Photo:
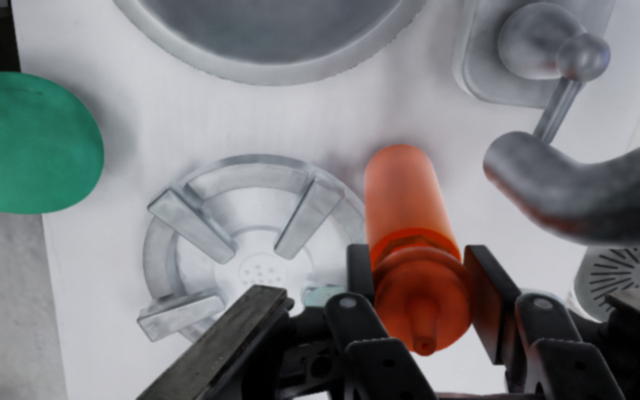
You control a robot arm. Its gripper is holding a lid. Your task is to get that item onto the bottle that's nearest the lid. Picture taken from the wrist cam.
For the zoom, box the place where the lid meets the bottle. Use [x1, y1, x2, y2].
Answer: [320, 140, 580, 400]
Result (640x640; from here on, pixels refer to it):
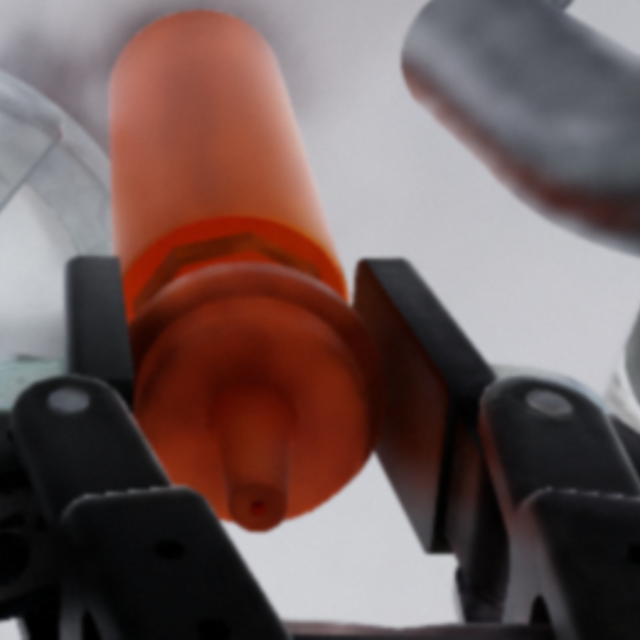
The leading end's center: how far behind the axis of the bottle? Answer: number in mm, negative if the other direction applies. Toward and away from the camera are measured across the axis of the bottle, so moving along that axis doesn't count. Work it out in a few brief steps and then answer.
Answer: Leading end at (245, 384), bottle at (233, 328)
Gap along the axis ≈ 18.5 mm
Pushed straight on, it lands at (223, 308)
Its miss has a component of 21.6 px toward the viewer
Scale that way ≈ 5.69 px/mm
Offset = 21.6 / 5.69 = 3.8 mm
Answer: -3.8
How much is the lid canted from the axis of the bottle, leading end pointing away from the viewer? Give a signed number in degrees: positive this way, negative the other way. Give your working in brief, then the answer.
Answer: If it were straight, the lid would be seen about 38° from end-on
It's seen about 25° from end-on
Its rear end leans 38 - 25 = 13° toward the viewer, so its leading end points away from the viewer
Answer: 13
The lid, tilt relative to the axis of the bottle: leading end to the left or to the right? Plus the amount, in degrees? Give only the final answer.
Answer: right, 1°
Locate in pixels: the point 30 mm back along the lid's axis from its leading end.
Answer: (273, 501)
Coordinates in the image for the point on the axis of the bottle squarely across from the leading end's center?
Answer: (255, 406)
